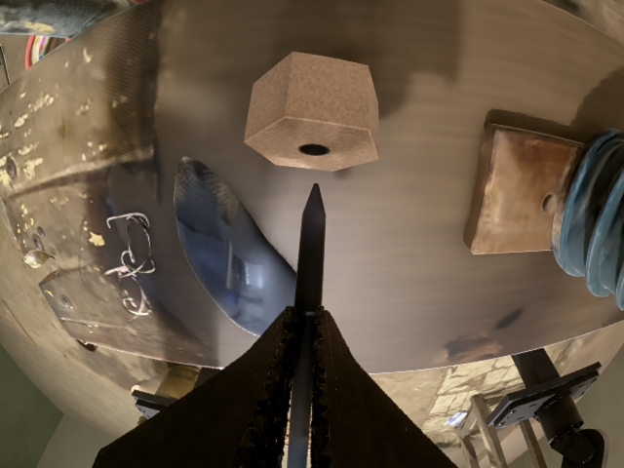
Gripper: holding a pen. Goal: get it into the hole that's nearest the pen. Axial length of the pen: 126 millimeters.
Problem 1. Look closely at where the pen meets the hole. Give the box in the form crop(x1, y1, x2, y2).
crop(240, 110, 420, 290)
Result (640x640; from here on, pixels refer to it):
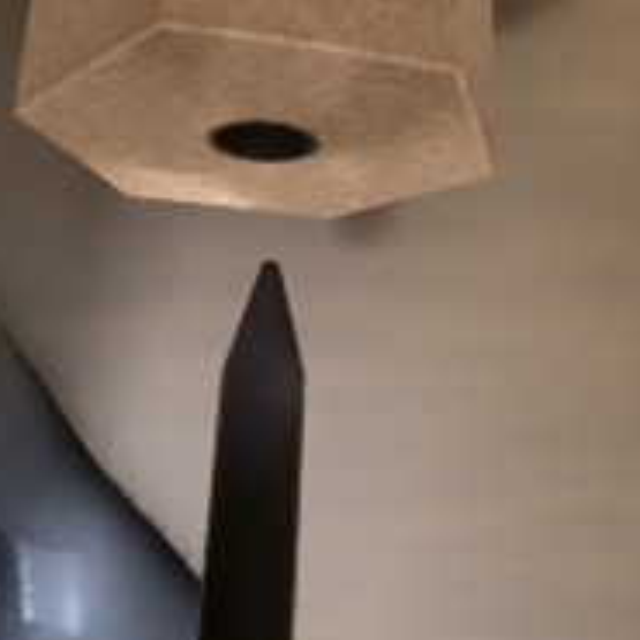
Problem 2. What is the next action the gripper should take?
Tilt the pen's rear end 8° away from the camera, pivoting on its leading end. Shift the pen 1.7 mm left. Then push it straight in.
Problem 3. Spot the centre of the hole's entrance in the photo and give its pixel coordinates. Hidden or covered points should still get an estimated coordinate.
[263, 142]
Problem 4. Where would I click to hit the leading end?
[270, 263]
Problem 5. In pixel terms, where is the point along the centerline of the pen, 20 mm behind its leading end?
[258, 443]
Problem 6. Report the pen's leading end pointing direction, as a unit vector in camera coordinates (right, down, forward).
[0.07, -0.97, 0.24]
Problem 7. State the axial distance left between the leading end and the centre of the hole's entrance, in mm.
14.0
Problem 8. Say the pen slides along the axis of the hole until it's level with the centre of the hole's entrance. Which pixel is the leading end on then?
[278, 144]
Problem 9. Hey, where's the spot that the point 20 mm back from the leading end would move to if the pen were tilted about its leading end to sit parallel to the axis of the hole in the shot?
[259, 448]
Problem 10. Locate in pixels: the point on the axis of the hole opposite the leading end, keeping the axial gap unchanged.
[255, 262]
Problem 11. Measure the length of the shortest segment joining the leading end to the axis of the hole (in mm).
1.7
